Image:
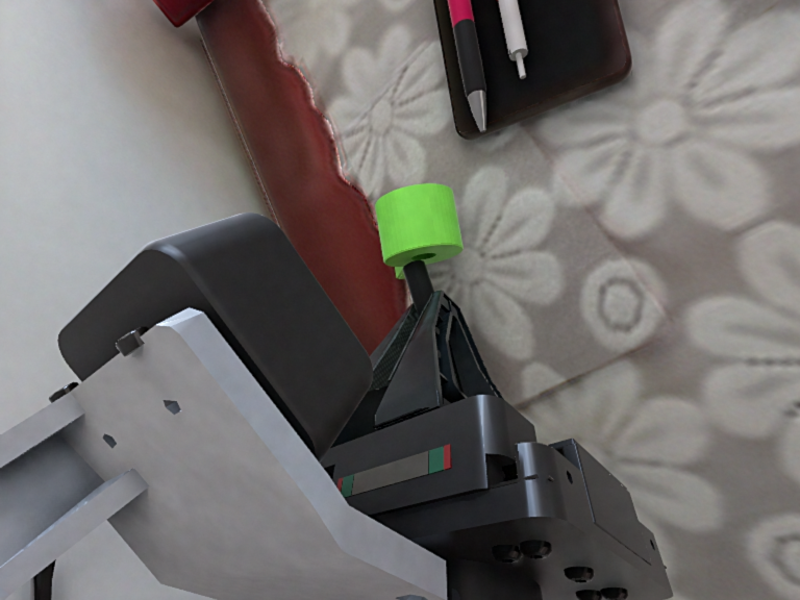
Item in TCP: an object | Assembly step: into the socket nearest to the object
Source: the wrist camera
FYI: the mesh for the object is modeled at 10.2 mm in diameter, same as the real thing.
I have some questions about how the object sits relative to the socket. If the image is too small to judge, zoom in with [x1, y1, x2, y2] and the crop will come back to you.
[350, 230, 460, 340]
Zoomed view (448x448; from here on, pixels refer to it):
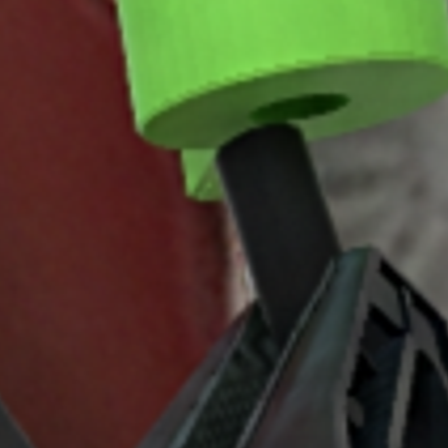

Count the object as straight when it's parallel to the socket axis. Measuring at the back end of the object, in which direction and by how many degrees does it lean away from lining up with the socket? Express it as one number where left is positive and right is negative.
-8°

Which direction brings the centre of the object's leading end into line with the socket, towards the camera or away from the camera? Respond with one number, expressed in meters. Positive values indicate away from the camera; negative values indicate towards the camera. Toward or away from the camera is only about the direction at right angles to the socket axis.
-0.0028

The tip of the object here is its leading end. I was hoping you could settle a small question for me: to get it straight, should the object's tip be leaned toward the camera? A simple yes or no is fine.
Yes
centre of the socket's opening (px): (299, 108)
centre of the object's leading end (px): (258, 147)
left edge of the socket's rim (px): (247, 117)
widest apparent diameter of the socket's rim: 105 px
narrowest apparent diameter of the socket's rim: 24 px
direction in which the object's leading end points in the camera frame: [-0.28, -0.89, 0.35]
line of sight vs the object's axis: 66 degrees
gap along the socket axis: 0.0028 m
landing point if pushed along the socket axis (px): (254, 122)
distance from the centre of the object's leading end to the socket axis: 0.0056 m
